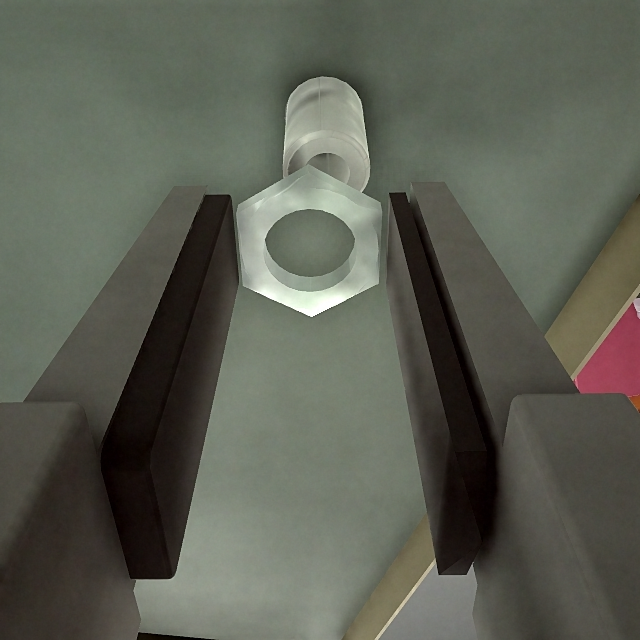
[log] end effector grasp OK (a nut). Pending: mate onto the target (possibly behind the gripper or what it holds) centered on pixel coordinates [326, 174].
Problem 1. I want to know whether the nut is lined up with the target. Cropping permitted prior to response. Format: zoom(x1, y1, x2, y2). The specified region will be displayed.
zoom(160, 80, 430, 350)
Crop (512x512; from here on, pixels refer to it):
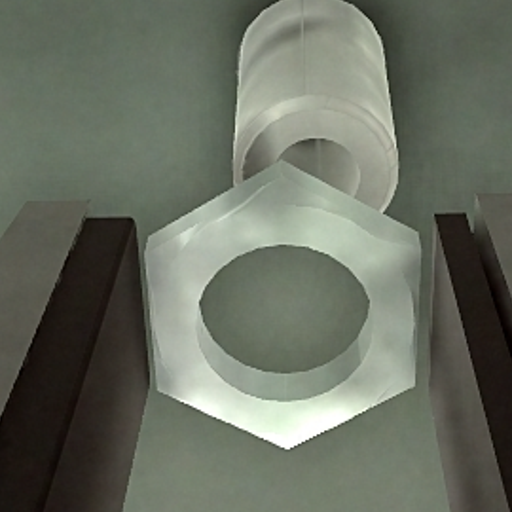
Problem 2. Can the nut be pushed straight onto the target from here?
No. Tilt the nut's rear end 7 deg to the far side, pivoting on its leading end. Shift the nut 2.1 mm right and 6.4 mm to the near side. Then slide it straight on.
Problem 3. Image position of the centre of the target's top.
[315, 178]
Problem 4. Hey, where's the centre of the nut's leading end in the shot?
[284, 300]
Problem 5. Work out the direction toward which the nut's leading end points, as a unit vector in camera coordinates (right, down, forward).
[-0.01, -0.57, 0.82]
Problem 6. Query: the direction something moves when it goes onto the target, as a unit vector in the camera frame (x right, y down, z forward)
[-0.01, -0.66, 0.75]
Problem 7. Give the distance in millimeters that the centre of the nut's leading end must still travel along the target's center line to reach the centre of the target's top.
4.6 mm
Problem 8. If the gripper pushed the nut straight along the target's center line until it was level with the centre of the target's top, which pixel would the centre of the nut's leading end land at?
[284, 262]
